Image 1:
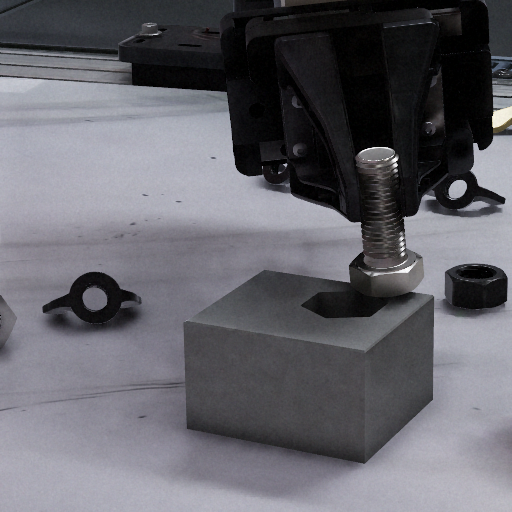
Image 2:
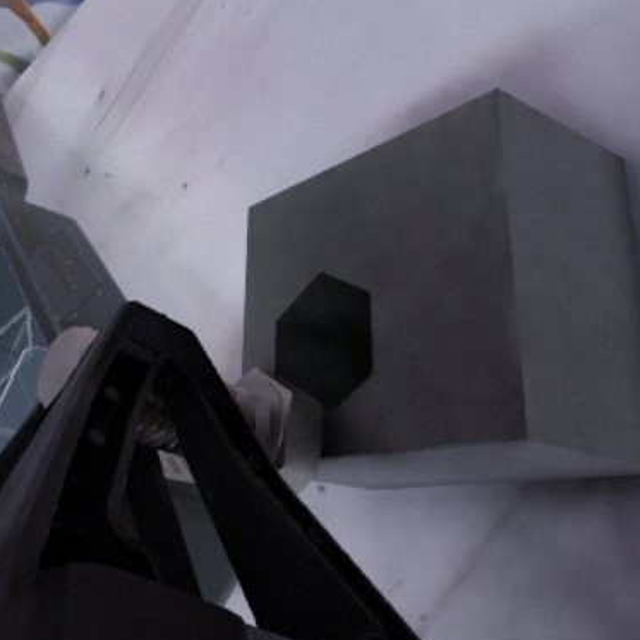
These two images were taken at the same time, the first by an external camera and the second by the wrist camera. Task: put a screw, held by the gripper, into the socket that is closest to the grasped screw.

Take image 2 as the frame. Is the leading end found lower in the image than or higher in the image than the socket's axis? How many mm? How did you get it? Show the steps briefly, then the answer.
Leading end at [280, 446], socket at [320, 345]
Gap along the axis ≈ 2.6 mm
Pushed straight in, it lands at [290, 448]
Its miss has a component of 107.1 px down in the image
Scale that way ≈ 5.16 px/mm
Offset = 107.1 / 5.16 = 20.8 mm
=> Lower, 20.8 mm
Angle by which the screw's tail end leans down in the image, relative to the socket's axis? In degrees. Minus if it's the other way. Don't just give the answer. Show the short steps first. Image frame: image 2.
Leading end at [280, 446]
50 mm back along its center line: [58, 366]
If it were straight, that would be at [47, 405]
The difference has a component of 40.1 px up in the image
At about 6.2 px/mm, that's 40.1 / 6.2 = 6.5 mm
Its tail end leans asin(6.5 / 50) = 7° that way, so its leading end points down in the image
=> -7
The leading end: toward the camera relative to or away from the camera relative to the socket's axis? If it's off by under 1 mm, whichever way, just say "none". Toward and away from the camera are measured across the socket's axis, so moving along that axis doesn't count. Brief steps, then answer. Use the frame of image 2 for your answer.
Image 2: leading end at [280, 446], socket at [320, 345]
Image 1: leading end at [387, 284], socket at [344, 304]
Let g be the gap along the axis, d the offset away from image 2's camera, and s the offset downward in image 2
s ≈ 20.7 mm
In image 2 it looks 2.6 mm out along the axis: 0.75 g + 0.66 d - 0.05 s = 2.6
In image 1 it looks 7.2 mm out along the axis: 0.94 g - 0.22 d + 0.26 s = 7.2
Solving: g = 2.5 mm, d = 2.6 mm
=> Away
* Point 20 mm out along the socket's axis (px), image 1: [344, 250]
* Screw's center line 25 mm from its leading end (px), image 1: [382, 220]
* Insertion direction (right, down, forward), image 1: [0.02, 0.95, 0.32]
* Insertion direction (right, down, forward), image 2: [0.82, 0.26, 0.52]
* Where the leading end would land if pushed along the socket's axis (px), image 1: [387, 290]
